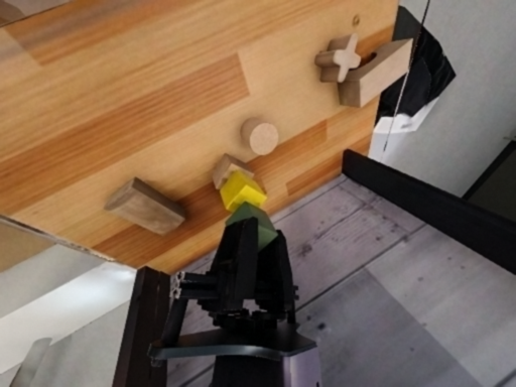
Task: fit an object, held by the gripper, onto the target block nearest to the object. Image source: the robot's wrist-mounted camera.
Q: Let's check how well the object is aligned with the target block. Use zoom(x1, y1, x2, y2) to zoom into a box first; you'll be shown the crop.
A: zoom(190, 160, 300, 270)
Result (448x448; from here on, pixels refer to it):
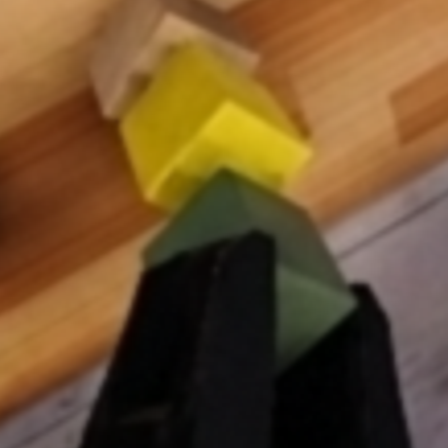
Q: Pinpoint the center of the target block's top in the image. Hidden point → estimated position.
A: [233, 177]
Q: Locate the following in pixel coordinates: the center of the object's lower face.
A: [226, 230]
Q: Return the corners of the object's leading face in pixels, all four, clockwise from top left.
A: [223, 161], [309, 209], [227, 288], [136, 253]
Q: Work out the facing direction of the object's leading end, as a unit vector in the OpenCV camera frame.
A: [-0.31, -0.58, 0.76]
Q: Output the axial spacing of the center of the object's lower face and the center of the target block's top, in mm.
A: 4 mm
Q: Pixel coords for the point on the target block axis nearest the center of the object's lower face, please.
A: [239, 188]
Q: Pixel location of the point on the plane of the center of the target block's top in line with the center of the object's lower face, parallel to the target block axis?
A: [220, 219]
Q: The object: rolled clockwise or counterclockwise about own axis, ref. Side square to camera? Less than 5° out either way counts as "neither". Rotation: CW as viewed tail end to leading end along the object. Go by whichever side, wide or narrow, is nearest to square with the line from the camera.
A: Counterclockwise
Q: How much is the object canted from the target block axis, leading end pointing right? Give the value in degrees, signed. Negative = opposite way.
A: 5
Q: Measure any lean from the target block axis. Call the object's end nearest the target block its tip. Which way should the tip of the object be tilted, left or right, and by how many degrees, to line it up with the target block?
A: Left, 5 degrees
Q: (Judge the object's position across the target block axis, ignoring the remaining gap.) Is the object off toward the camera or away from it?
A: away
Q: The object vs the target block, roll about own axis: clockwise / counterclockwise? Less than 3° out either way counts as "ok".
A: ok
